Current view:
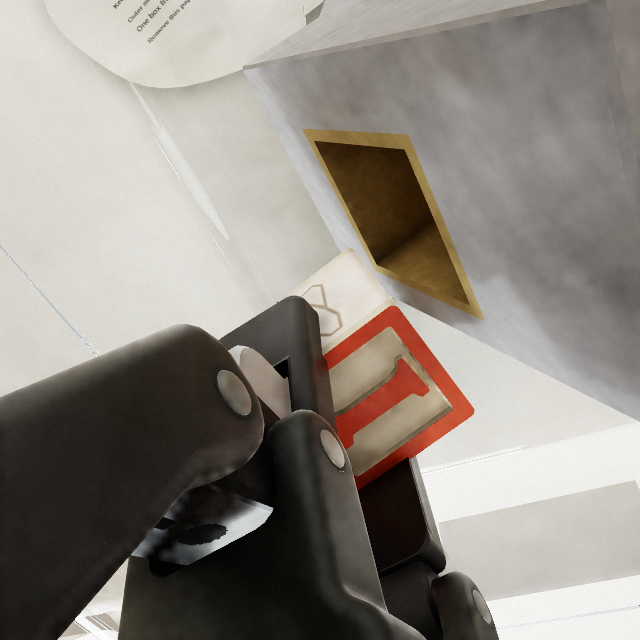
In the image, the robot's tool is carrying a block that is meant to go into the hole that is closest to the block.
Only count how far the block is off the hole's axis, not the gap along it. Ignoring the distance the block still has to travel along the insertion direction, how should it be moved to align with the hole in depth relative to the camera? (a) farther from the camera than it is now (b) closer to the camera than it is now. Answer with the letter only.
b

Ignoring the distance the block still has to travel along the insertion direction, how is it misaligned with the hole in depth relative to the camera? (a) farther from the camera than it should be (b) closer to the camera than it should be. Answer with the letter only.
a

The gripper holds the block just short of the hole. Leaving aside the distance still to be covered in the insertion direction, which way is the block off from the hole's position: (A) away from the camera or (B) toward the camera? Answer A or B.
A

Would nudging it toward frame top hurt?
No

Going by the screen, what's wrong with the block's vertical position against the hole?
It's low

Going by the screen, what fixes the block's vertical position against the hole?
Bring it higher

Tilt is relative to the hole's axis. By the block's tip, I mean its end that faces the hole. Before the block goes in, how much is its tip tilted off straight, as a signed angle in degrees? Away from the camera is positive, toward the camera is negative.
-17°

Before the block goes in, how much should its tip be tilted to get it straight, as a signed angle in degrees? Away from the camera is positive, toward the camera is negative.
+17°
